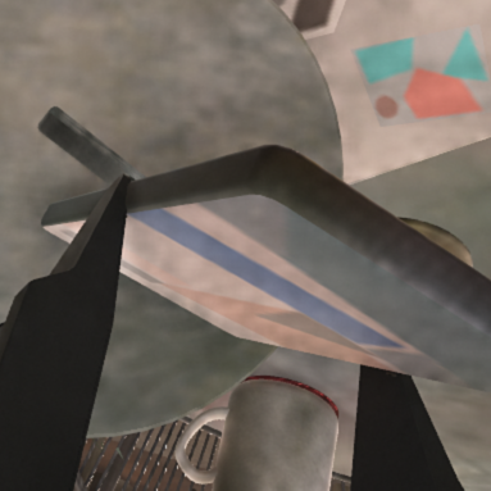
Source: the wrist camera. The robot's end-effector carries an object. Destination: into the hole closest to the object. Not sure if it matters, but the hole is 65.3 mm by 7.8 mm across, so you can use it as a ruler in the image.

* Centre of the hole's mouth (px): (137, 188)
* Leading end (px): (145, 272)
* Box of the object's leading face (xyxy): [38, 203, 242, 336]
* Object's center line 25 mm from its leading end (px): (185, 275)
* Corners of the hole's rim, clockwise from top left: (54, 103), (228, 242), (213, 265), (35, 127)
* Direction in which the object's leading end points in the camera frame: [-0.42, 0.23, 0.88]
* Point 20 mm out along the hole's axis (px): (163, 202)
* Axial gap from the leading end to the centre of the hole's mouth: 7 mm
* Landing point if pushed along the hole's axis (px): (136, 264)
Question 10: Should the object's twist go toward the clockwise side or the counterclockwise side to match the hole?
clockwise
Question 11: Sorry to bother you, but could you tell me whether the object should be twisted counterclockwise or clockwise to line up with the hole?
Clockwise
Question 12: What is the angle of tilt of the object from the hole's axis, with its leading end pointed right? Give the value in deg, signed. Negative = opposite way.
-3.2
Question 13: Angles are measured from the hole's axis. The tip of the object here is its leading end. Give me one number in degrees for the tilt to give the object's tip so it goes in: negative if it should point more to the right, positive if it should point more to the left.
-3.2°
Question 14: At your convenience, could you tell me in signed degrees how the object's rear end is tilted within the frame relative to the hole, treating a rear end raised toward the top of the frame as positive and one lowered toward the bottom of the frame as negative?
+14.5°
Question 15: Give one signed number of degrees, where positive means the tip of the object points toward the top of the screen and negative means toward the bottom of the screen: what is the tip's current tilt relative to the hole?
-14.5
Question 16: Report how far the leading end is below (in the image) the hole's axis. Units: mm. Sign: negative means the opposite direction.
21
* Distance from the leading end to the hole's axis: 21 mm
